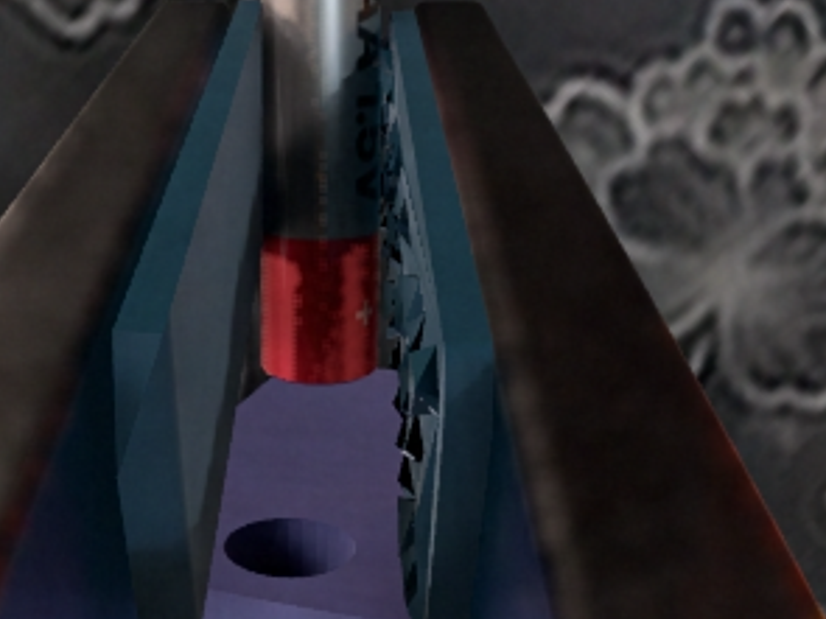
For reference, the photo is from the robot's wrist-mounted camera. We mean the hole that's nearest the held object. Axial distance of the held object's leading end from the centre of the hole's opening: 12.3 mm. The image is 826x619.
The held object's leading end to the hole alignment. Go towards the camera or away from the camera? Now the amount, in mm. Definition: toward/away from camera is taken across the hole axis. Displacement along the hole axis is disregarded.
Towards, 9.0 mm
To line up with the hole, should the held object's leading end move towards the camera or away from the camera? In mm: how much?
Towards, 9.0 mm
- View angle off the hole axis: 61°
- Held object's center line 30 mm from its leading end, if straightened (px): (324, 42)
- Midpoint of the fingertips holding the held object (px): (322, 109)
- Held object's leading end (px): (319, 379)
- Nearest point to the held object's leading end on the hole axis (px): (290, 415)
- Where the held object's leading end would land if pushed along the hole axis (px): (317, 501)
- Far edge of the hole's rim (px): (290, 517)
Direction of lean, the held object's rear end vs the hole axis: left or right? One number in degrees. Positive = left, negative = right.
1
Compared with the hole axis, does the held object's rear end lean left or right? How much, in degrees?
Left, 1°
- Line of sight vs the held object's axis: 70°
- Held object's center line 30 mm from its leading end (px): (320, 42)
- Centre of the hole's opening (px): (289, 546)
